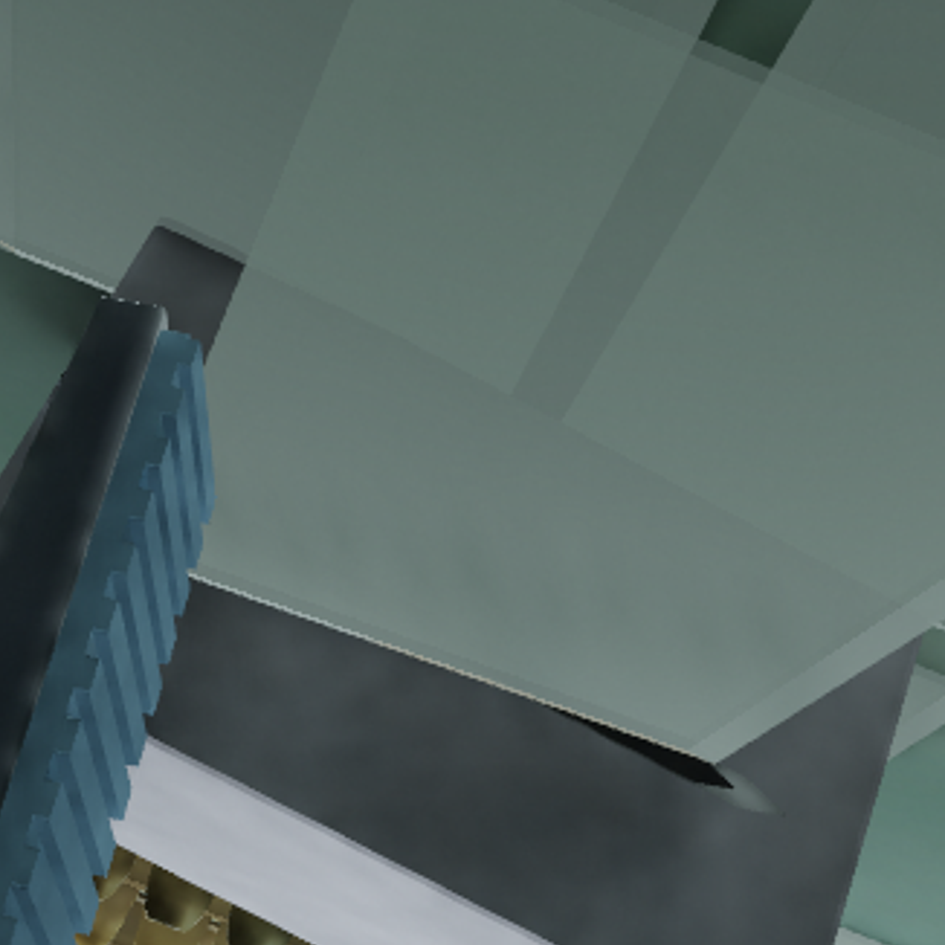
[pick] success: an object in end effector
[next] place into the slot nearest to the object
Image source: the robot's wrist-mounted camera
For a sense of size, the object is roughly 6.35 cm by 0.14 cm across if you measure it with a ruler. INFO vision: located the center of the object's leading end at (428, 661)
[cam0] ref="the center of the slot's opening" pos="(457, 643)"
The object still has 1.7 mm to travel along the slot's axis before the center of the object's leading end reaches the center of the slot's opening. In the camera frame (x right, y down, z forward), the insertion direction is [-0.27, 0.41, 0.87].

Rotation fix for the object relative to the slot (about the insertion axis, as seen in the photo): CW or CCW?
CW
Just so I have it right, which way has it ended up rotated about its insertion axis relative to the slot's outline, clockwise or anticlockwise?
Anticlockwise
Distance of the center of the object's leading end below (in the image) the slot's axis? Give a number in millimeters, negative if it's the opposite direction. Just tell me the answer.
+2.7
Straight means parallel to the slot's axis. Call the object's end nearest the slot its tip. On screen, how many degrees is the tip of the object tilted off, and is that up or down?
2°, down
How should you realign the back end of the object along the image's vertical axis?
Tilt it down
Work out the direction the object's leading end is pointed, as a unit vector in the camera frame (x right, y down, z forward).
[-0.29, 0.44, 0.85]
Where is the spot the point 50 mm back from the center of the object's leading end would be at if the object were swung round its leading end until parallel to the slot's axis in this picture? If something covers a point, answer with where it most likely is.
(616, 469)
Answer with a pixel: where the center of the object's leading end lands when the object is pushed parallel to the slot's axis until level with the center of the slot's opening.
(423, 666)
